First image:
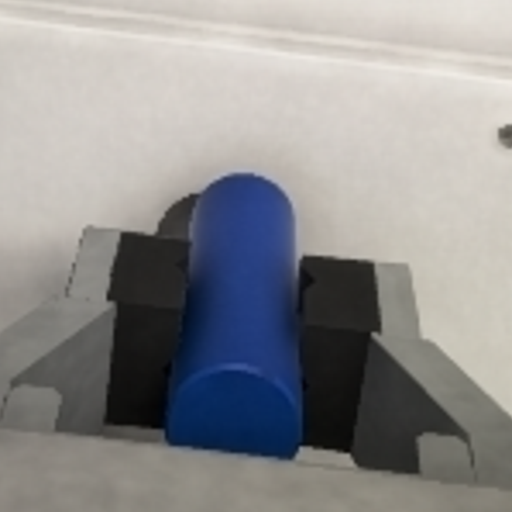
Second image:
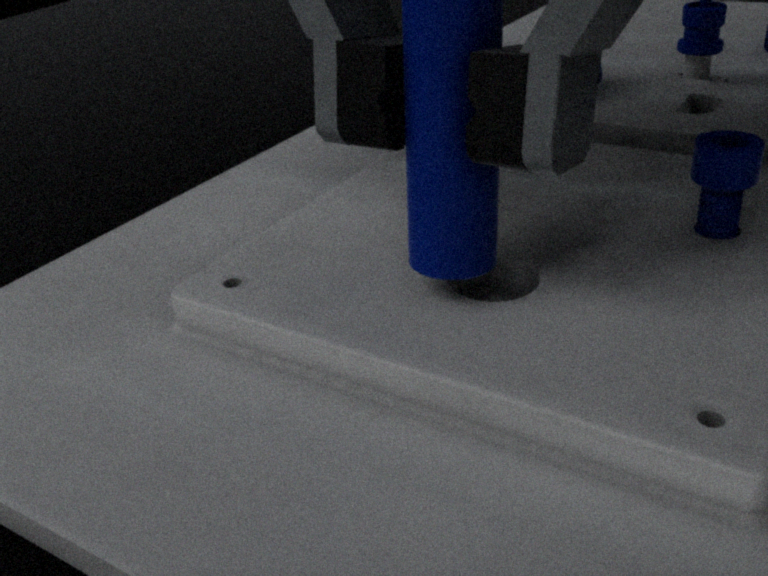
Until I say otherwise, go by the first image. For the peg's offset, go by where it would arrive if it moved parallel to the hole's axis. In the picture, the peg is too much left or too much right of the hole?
Too much right
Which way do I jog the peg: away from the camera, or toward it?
away
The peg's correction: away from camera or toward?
Away from the camera.
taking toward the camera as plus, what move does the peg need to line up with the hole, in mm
-7 mm
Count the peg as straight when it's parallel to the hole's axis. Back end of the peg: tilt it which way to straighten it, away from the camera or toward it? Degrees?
Toward the camera, 4°
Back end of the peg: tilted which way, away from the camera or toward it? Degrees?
Away from the camera, 4°
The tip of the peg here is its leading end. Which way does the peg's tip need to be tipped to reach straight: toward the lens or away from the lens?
Away from the lens, by 4°.
